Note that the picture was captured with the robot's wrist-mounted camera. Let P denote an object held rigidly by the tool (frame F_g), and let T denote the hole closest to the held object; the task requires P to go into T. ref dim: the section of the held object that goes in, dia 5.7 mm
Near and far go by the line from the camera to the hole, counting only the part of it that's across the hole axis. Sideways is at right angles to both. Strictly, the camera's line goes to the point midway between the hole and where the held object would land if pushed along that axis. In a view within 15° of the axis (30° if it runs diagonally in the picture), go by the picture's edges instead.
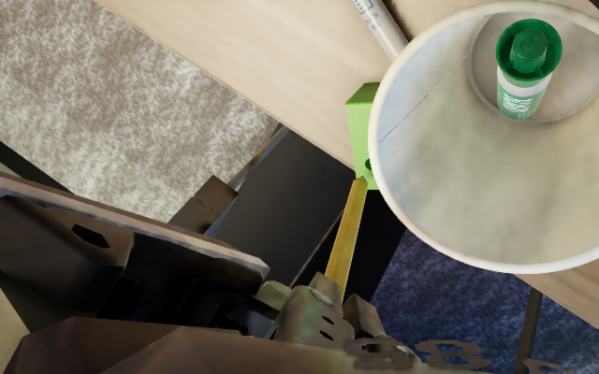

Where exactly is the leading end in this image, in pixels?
(362, 176)
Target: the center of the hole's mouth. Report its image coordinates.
(371, 164)
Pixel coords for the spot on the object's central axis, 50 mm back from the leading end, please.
(354, 209)
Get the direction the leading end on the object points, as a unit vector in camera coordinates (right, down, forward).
[0.16, -0.29, 0.94]
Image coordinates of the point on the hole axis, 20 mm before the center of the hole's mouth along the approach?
(358, 182)
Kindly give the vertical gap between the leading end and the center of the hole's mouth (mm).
0.9 mm
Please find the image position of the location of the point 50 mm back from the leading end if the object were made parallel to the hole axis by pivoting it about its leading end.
(326, 227)
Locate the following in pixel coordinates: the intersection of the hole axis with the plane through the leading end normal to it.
(370, 165)
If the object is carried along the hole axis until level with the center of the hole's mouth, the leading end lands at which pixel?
(363, 175)
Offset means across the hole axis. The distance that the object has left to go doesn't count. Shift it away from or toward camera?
Toward
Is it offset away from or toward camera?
Away
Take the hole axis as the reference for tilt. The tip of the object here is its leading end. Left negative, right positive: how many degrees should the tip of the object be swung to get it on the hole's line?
6°
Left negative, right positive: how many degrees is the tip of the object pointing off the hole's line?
-6°
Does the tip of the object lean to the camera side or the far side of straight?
It leans to the far side, by 16°.
